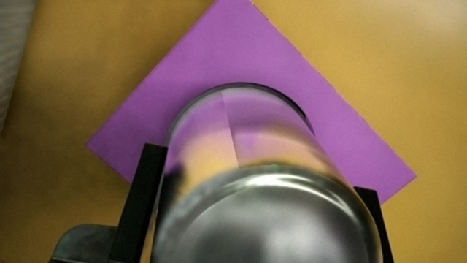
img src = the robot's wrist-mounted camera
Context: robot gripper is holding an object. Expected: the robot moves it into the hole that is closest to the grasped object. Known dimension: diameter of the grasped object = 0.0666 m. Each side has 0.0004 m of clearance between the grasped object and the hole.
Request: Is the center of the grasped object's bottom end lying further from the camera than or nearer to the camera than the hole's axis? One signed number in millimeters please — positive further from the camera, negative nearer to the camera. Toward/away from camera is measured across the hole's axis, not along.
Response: -0.4
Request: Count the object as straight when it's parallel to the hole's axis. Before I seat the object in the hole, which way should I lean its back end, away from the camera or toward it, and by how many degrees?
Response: Away from the camera, by 6.6 degrees.
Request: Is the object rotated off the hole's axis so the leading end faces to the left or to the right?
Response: left
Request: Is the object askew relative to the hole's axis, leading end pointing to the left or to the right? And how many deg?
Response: 4.8 degrees left
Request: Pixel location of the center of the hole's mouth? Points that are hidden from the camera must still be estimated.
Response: (242, 156)
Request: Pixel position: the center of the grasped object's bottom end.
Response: (240, 159)
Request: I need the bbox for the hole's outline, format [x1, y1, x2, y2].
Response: [167, 82, 317, 221]
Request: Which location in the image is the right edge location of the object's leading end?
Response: (314, 160)
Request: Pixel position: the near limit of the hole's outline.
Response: (244, 82)
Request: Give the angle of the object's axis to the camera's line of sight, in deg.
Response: 17.0
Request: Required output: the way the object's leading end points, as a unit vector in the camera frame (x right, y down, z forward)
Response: [-0.05, -0.22, 0.97]
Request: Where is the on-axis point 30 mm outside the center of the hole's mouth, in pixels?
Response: (241, 186)
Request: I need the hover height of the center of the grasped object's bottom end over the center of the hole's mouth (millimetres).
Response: 4.7
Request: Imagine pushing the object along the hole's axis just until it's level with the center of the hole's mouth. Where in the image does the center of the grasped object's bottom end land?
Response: (240, 155)
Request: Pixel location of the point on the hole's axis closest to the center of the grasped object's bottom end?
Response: (241, 160)
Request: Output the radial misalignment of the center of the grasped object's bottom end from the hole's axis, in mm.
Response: 0.9
